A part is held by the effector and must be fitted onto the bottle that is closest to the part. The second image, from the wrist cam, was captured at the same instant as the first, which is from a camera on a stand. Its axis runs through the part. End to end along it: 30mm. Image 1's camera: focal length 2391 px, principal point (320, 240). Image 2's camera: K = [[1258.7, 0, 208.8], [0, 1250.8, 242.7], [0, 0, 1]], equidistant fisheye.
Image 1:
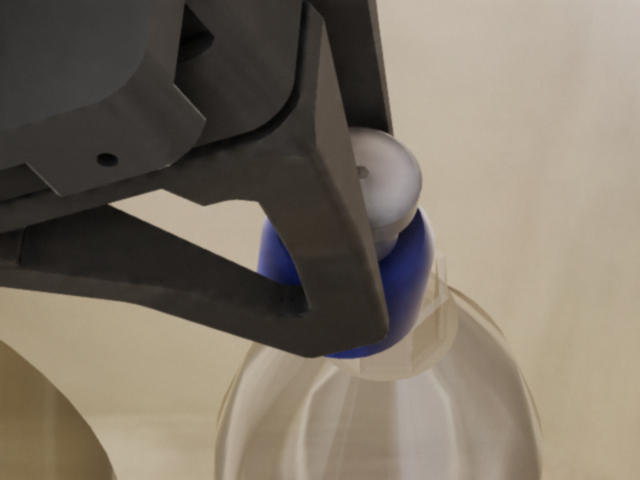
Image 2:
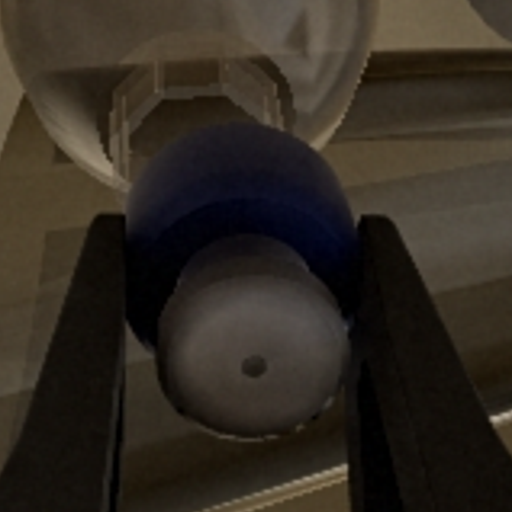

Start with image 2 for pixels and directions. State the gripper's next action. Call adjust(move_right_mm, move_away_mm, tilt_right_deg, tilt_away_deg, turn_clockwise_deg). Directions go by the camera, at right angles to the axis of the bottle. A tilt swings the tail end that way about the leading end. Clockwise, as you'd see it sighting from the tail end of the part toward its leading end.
adjust(-3.6, -7.2, -1, 5, 0)
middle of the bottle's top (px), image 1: (384, 278)
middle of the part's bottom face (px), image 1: (340, 286)
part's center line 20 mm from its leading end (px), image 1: (353, 212)
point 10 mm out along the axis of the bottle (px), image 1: (385, 241)
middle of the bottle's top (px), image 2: (199, 164)
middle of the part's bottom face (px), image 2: (236, 229)
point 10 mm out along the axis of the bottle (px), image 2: (201, 207)
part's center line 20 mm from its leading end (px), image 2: (247, 314)
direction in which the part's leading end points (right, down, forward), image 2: [-0.04, -0.44, 0.90]
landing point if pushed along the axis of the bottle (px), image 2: (234, 215)
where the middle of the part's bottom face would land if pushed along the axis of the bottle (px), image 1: (339, 298)
